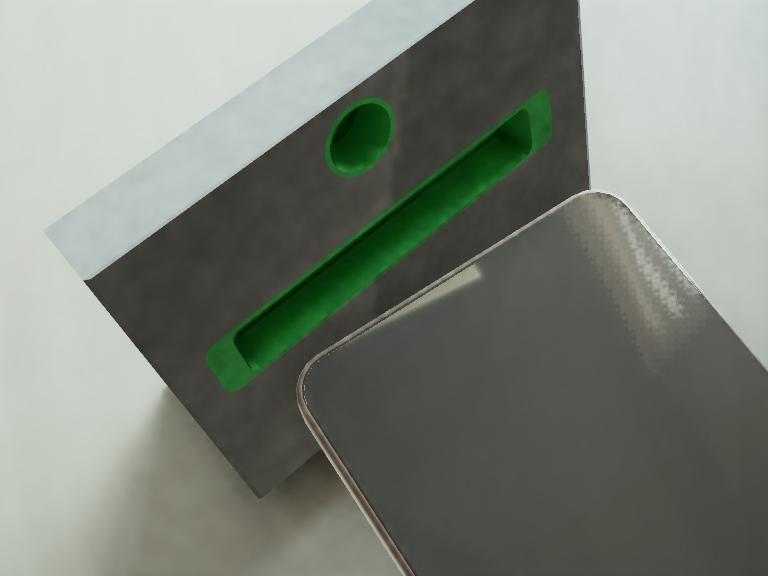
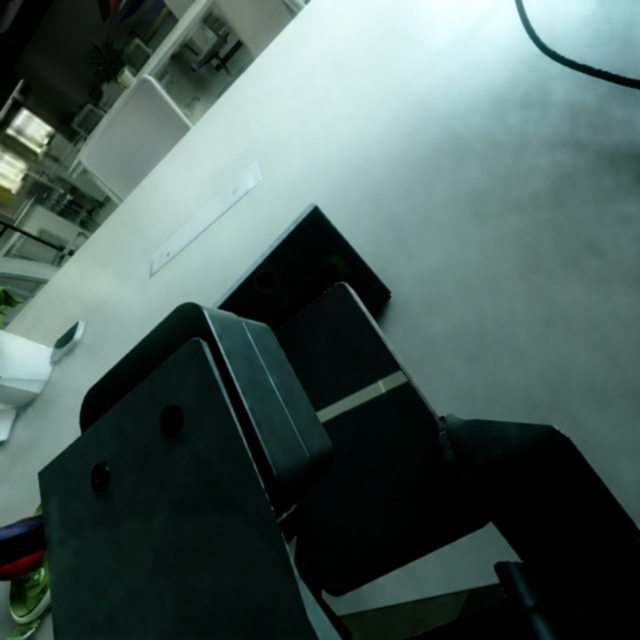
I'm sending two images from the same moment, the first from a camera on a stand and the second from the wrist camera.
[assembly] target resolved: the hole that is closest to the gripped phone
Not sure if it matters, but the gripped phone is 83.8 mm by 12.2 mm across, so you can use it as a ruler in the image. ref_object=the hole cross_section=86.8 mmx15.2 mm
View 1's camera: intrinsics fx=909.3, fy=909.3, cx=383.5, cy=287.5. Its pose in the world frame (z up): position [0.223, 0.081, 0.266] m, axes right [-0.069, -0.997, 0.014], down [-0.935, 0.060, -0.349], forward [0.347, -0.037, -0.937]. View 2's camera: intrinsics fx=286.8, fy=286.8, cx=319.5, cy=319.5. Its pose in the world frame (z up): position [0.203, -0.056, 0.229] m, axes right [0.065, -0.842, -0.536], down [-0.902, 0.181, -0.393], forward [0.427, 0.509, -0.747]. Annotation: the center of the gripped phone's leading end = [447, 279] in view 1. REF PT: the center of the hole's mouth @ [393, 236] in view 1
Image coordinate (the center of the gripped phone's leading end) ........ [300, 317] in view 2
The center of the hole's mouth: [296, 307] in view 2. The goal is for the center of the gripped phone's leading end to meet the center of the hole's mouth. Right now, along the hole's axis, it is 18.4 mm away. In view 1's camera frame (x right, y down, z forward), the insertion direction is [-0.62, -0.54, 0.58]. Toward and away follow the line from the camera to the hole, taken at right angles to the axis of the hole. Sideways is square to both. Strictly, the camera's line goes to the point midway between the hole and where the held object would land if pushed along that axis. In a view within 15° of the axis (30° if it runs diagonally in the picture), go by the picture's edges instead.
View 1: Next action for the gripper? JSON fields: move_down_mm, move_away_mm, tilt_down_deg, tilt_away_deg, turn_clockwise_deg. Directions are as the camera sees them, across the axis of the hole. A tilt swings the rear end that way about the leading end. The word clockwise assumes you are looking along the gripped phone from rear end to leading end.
{"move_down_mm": 0.2, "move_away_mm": -0.2, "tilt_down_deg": -14, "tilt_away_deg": -16, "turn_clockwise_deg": -1}
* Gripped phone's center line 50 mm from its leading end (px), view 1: [591, 474]
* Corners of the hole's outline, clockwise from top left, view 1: [229, 337], [527, 104], [533, 150], [253, 374]
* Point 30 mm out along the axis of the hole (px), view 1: [483, 309]
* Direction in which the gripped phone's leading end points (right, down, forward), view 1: [-0.55, -0.78, 0.30]
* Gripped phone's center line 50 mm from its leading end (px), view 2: [325, 373]
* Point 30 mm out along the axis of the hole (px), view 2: [303, 324]
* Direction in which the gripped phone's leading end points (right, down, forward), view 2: [-0.35, -0.69, 0.63]
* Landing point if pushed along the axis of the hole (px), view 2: [296, 307]
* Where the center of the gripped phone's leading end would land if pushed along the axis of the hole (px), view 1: [394, 236]
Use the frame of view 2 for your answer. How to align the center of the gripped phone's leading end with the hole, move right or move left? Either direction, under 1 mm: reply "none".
none
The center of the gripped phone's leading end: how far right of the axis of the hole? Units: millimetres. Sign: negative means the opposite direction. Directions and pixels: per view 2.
0.3
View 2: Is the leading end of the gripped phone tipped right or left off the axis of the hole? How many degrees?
Left, 1.3°
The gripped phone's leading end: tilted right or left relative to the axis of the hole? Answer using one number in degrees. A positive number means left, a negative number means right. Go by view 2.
1.3
